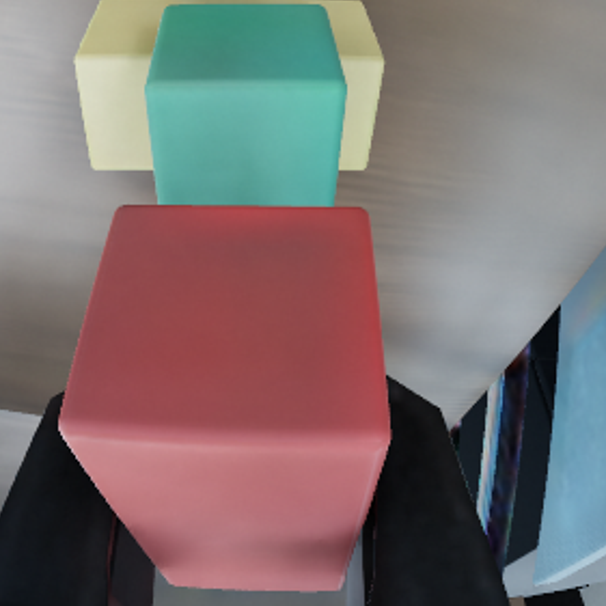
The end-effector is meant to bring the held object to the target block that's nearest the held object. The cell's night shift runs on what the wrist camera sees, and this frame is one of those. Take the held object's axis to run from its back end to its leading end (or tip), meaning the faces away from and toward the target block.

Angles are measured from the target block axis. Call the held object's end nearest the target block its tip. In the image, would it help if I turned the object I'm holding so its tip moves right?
No
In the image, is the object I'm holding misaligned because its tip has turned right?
Yes
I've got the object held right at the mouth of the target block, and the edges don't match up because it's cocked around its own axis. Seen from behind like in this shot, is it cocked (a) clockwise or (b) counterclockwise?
b
